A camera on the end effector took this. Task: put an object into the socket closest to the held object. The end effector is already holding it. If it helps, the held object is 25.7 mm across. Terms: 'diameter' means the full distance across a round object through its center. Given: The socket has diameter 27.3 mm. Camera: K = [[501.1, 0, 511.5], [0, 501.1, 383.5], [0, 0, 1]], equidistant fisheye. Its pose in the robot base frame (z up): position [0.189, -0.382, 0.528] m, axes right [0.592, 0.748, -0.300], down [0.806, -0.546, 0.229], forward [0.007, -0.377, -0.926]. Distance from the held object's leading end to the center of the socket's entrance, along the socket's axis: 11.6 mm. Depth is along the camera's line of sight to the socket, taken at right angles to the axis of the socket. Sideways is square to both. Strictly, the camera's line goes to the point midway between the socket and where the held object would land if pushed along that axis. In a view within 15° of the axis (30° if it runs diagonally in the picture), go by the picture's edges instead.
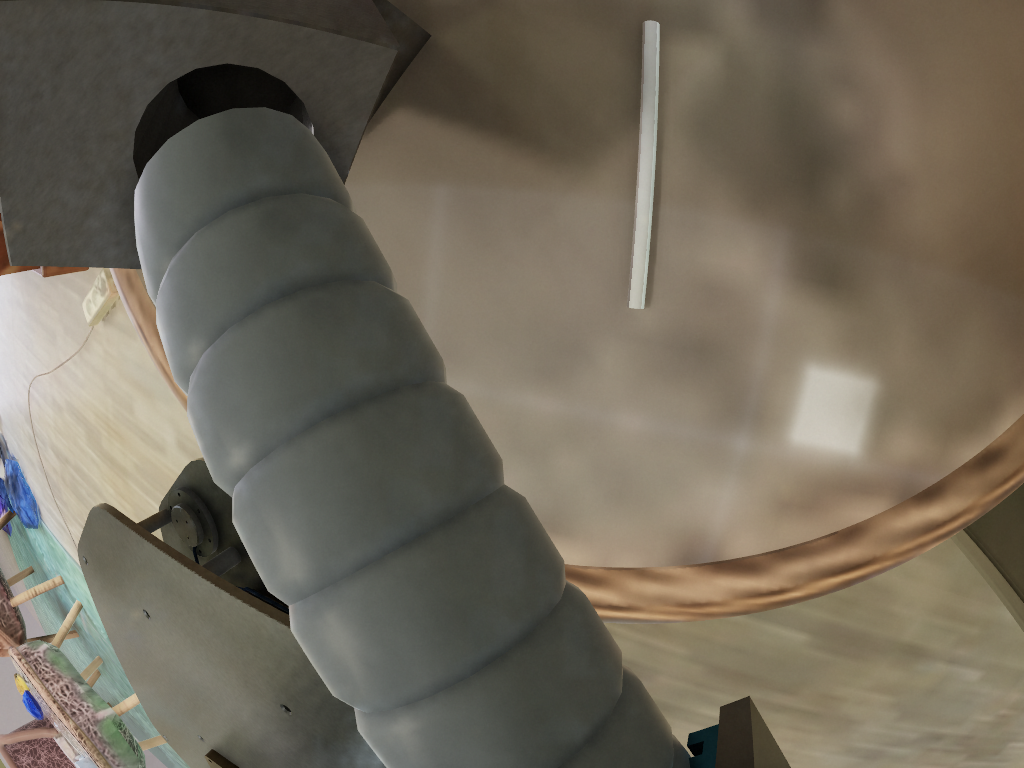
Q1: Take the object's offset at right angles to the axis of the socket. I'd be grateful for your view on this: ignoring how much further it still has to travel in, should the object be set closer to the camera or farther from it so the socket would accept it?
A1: farther

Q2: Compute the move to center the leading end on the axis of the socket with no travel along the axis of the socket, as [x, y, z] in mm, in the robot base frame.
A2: [-0.5, -1.9, 0.8]

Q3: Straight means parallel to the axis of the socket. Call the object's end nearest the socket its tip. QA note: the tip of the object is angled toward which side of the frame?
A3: Left

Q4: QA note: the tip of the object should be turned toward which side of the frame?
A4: Right

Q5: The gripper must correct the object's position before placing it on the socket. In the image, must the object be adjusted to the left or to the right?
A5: To the left

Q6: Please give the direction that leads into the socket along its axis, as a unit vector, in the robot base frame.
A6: [-0.85, 0.00, -0.53]

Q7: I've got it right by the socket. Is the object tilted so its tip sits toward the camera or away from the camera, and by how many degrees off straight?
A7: Tip toward the camera, 10°

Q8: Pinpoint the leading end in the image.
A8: [228, 188]

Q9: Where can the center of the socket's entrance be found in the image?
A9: [222, 152]

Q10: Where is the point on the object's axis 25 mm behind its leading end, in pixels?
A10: [296, 353]

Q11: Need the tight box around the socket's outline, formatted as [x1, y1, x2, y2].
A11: [132, 63, 314, 228]

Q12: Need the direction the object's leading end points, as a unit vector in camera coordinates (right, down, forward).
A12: [-0.52, -0.84, 0.14]

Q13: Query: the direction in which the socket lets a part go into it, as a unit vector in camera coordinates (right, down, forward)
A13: [-0.34, -0.80, 0.49]

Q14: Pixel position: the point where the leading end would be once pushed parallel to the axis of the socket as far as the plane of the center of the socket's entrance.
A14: [234, 145]

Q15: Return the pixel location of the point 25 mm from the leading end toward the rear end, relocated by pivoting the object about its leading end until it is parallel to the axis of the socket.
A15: [216, 337]
